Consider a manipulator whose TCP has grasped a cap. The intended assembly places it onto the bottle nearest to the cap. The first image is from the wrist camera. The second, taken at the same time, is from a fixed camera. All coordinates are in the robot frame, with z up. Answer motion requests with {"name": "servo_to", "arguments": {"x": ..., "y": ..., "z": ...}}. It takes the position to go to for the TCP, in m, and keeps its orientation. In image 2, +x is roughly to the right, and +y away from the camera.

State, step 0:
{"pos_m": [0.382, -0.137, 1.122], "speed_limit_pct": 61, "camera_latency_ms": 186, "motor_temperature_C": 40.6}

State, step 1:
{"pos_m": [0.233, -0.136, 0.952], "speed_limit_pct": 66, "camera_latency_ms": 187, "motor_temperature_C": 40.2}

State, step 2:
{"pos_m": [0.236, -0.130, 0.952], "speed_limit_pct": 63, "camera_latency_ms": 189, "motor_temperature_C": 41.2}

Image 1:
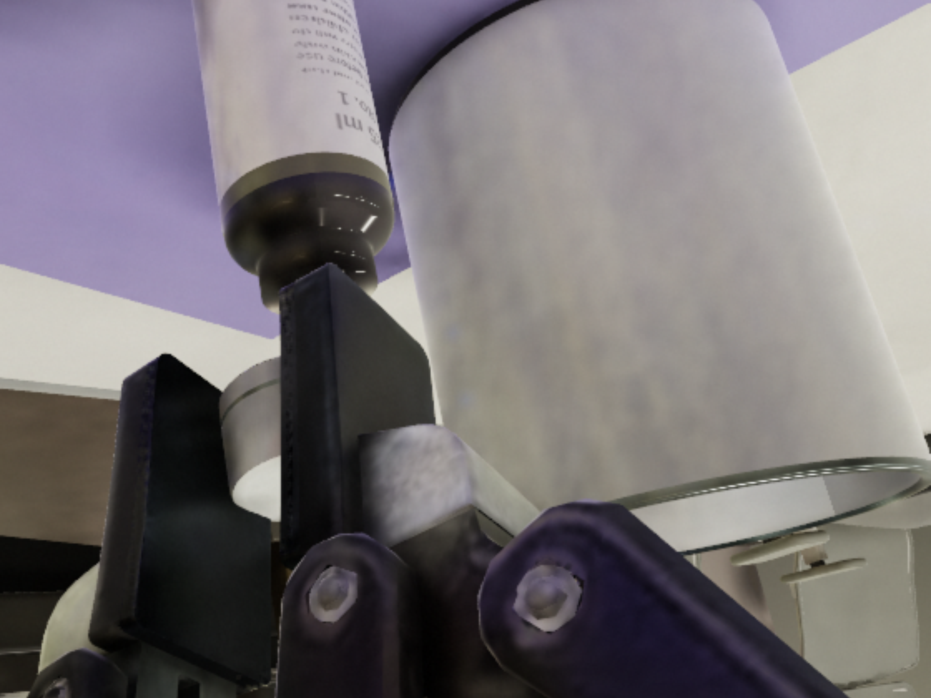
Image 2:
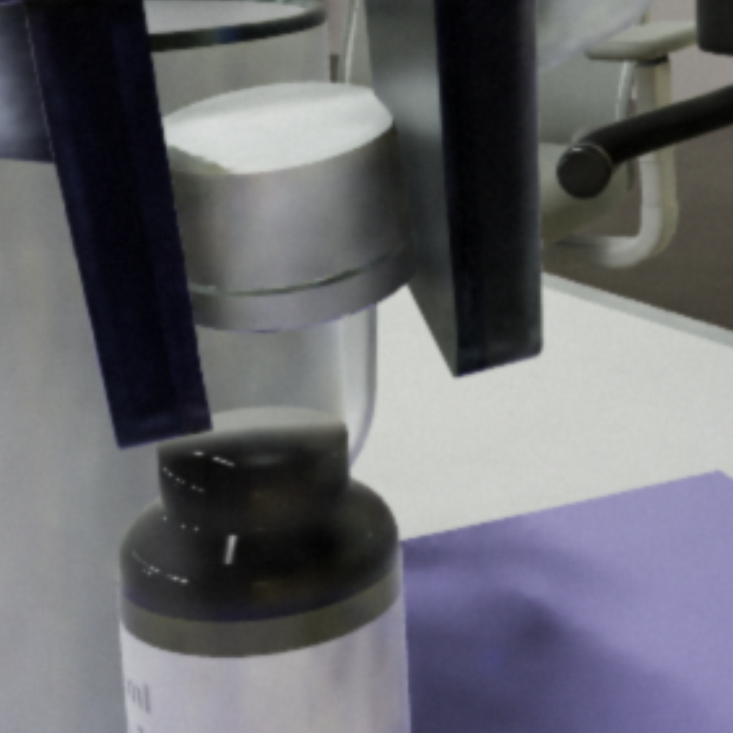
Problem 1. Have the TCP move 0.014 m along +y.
{"name": "servo_to", "arguments": {"x": 0.236, "y": -0.116, "z": 0.952}}

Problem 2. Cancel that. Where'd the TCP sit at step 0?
[0.382, -0.137, 1.122]

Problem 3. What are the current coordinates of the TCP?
[0.236, -0.130, 0.952]

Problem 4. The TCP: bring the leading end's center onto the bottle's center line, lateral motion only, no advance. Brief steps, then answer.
Now at [0.236, -0.130, 0.952]
Move by [-0.004, 0.002, 0.000]
x: 0.236 - 0.004 = 0.232
y: -0.130 + 0.002 = -0.128
z: 0.952 + 0.000 = 0.952
=> {"name": "servo_to", "arguments": {"x": 0.232, "y": -0.128, "z": 0.952}}
